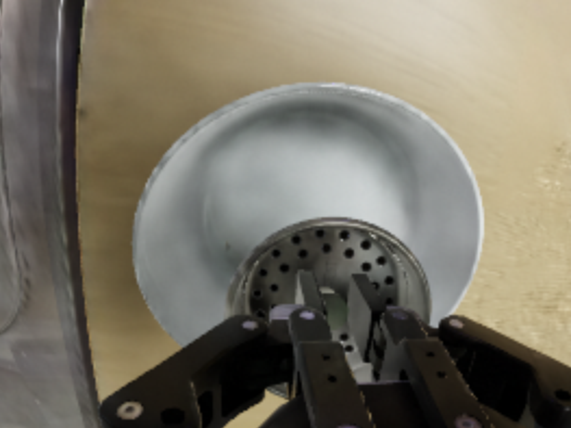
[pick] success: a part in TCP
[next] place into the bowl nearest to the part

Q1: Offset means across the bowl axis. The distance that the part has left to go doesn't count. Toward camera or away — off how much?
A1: 2.8 mm toward the camera.

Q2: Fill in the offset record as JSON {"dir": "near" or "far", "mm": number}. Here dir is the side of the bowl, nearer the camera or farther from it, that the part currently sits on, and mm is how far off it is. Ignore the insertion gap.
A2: {"dir": "near", "mm": 2.8}

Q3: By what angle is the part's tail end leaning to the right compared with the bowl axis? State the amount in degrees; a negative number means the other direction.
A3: 0

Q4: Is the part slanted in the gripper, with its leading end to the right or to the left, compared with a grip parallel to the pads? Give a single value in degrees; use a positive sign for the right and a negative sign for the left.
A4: 3

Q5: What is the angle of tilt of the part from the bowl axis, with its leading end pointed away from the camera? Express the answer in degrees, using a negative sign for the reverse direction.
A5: 13

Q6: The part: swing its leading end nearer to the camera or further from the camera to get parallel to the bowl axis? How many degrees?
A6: 13° nearer
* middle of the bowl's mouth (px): (315, 269)
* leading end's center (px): (324, 297)
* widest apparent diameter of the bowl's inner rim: 344 px
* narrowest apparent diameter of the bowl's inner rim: 292 px
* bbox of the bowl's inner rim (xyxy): [138, 89, 479, 384]
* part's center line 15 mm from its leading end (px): (327, 313)
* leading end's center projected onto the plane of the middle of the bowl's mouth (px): (317, 264)
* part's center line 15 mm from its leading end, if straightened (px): (329, 320)
